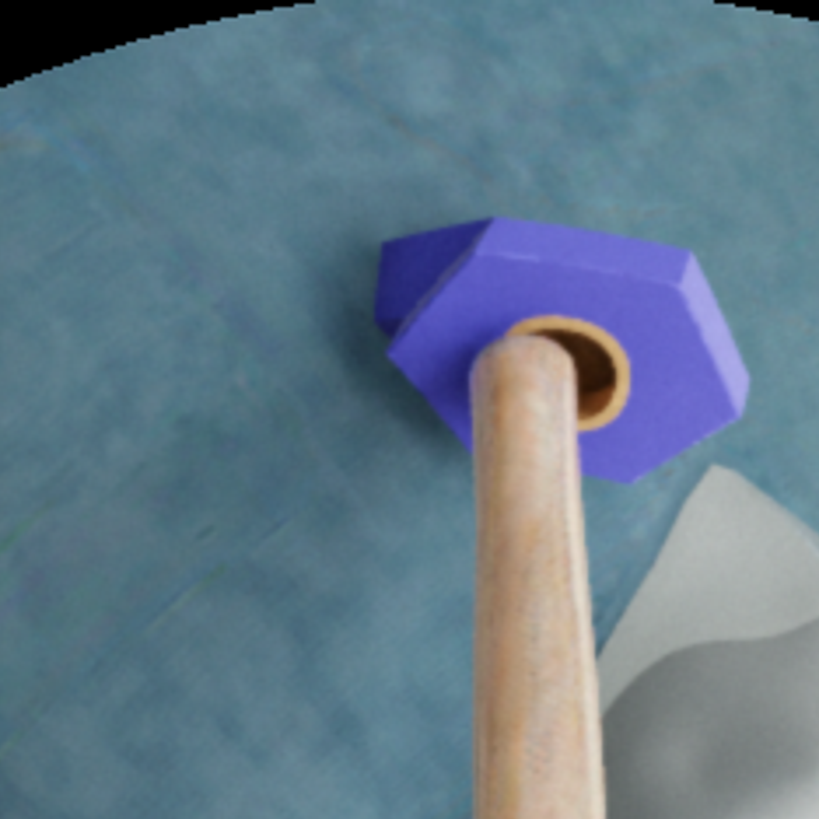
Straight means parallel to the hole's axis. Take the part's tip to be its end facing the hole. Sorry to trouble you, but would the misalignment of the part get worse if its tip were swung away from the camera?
Yes
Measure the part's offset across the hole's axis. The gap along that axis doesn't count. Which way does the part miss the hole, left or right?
left
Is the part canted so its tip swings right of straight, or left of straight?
Left
